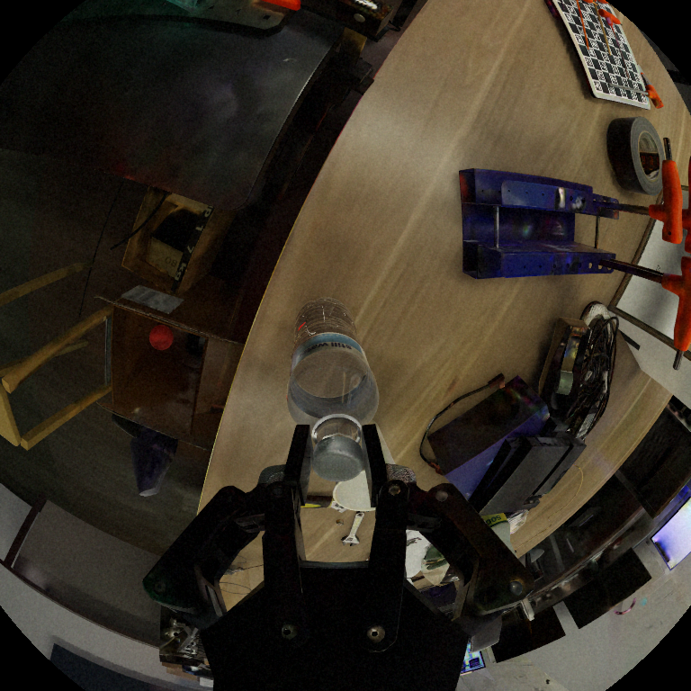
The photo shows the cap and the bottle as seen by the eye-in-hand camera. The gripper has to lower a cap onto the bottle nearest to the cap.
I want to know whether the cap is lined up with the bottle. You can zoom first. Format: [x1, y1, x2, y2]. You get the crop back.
[300, 400, 400, 500]
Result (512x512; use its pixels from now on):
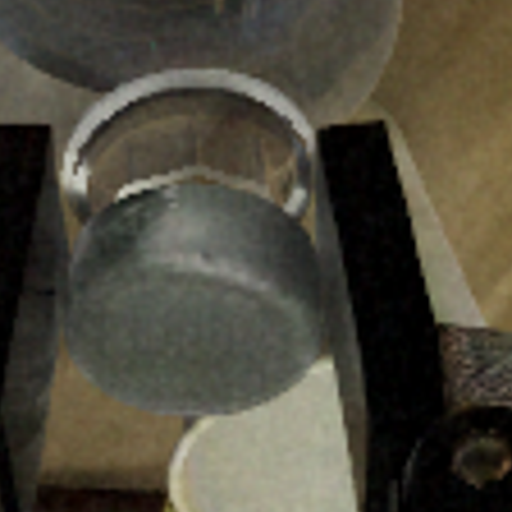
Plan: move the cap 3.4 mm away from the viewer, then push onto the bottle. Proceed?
Not yet. Swing the cap's back end 4 degrees to the right and 3 degrees toward the viewer, pivoting on its leading end. Then make that move, and guide it straight on.
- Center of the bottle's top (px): (191, 236)
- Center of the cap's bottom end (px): (194, 268)
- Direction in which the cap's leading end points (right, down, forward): [-0.03, -0.49, 0.87]
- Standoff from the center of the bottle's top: 8.0 mm
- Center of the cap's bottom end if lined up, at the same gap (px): (197, 290)
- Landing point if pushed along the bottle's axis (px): (188, 214)
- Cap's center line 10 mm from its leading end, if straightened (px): (201, 341)
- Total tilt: 5 degrees
